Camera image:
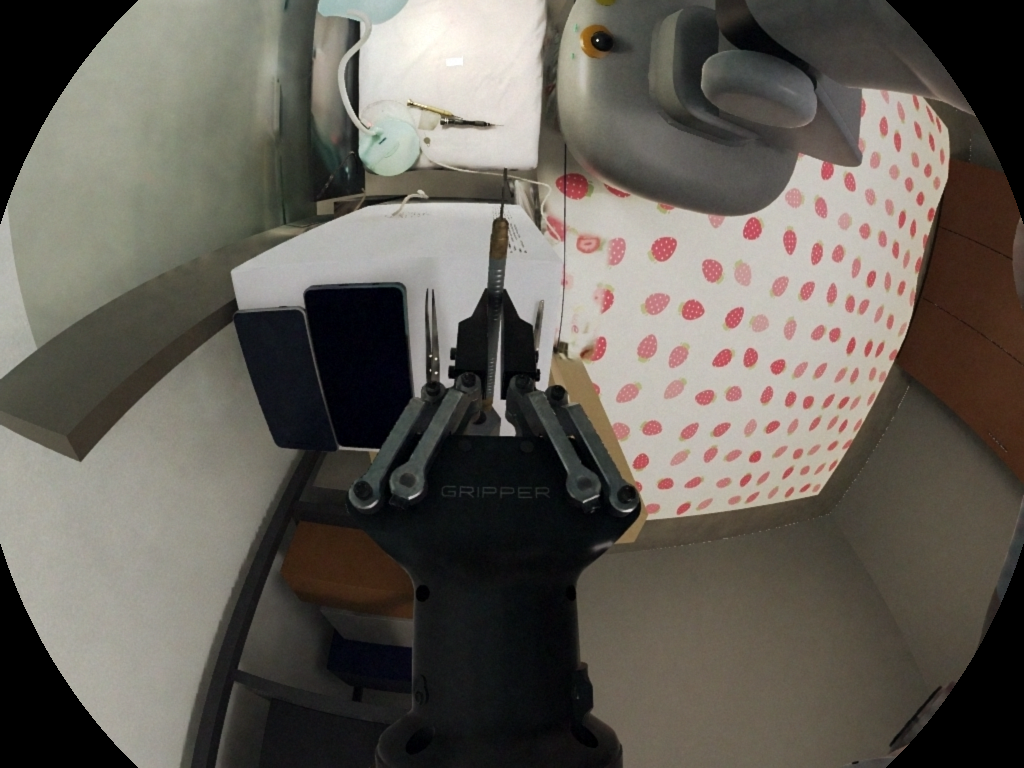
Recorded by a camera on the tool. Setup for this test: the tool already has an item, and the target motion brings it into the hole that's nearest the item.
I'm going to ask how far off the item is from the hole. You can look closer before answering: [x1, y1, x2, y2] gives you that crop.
[450, 360, 550, 460]
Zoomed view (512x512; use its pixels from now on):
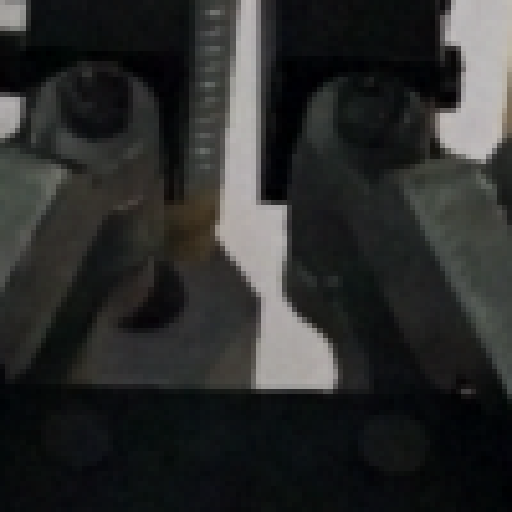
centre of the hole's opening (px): (140, 293)
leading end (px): (187, 250)
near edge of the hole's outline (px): (138, 331)
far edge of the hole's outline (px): (142, 256)
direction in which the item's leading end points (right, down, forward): [-0.09, 0.63, 0.77]
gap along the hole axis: 16.2 mm
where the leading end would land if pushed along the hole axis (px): (183, 320)

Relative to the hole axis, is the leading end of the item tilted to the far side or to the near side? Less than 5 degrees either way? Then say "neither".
neither

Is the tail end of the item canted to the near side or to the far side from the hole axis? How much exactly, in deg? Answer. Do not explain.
near side, 2.6 degrees

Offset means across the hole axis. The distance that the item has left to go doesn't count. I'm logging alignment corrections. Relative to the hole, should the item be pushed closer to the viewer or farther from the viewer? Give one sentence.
It should be pushed farther from the viewer.

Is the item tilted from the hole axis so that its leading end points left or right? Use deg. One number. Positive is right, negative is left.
-0.4

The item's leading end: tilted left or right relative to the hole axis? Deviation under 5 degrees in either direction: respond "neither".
neither
